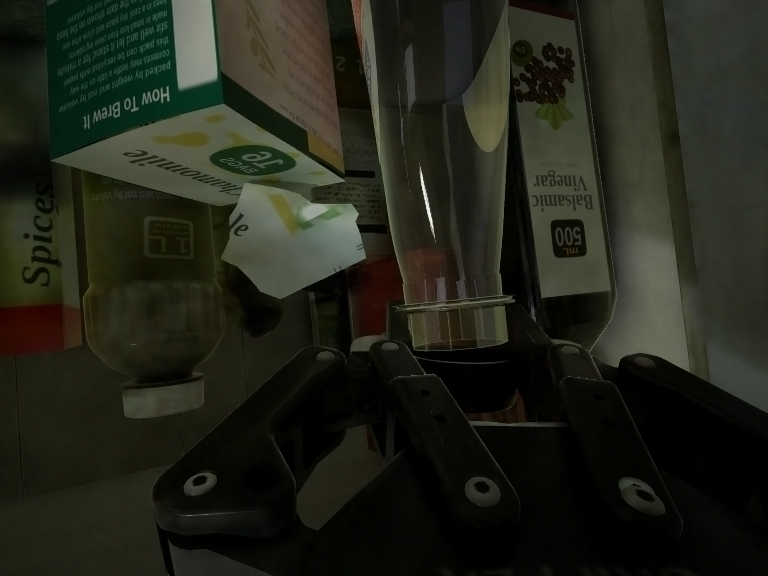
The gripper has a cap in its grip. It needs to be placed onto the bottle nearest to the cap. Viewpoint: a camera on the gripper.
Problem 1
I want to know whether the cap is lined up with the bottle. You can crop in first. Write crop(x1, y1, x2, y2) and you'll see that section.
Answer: crop(370, 270, 550, 450)
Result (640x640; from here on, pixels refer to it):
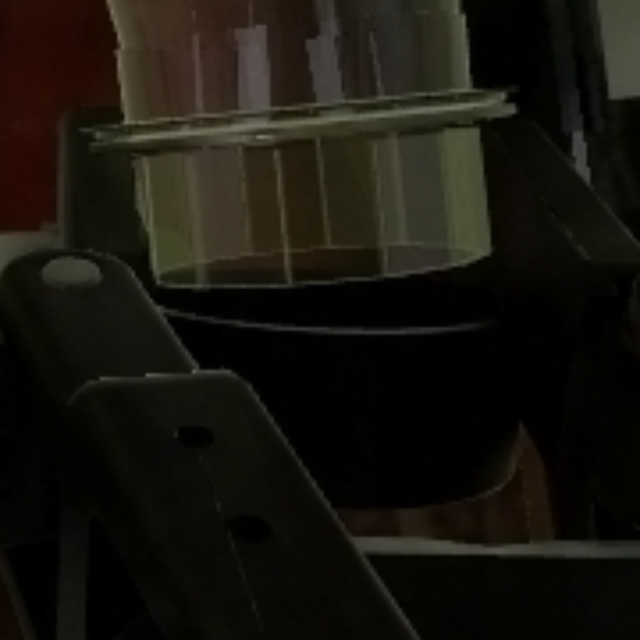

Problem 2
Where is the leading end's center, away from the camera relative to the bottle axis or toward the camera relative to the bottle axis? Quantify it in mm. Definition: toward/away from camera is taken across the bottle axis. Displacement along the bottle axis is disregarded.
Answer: Hard to tell from this view: probably between 3.0 mm toward and 12.0 mm away. A closer look or another angle would help.
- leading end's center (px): [315, 294]
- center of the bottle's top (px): [310, 264]
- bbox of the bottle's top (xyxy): [141, 244, 487, 288]
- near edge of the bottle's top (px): [312, 284]
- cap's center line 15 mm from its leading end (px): [310, 444]
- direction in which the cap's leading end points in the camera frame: [0.03, -1.00, -0.01]
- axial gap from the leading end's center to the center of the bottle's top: 3.0 mm
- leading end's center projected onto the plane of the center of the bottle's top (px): [312, 265]
